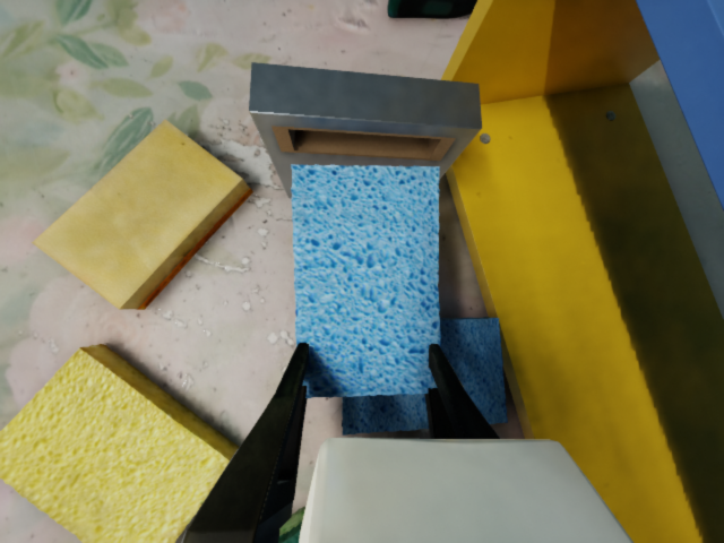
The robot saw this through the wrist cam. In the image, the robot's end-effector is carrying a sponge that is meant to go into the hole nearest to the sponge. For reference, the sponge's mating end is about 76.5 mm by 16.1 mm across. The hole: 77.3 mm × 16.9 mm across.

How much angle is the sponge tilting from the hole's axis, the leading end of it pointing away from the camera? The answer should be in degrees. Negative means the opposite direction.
-9
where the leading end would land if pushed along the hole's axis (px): (365, 149)
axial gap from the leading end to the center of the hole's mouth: 12.0 mm
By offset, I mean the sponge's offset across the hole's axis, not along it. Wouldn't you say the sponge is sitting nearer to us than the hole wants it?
No
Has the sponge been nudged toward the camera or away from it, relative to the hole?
Away from it
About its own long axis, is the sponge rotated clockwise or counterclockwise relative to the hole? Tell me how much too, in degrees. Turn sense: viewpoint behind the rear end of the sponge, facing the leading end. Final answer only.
counterclockwise, 4°
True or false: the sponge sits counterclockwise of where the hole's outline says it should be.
True.
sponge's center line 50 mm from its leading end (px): (366, 262)
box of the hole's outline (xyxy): [287, 128, 441, 158]
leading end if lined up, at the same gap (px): (365, 166)
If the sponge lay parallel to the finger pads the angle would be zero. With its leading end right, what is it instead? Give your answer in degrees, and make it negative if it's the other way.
-3
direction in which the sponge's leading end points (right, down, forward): [-0.02, -1.00, -0.02]
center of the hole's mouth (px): (365, 145)
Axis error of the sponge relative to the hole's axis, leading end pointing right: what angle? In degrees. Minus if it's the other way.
0
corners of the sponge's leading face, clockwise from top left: (290, 164), (439, 164), (430, 175), (297, 175)
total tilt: 9°
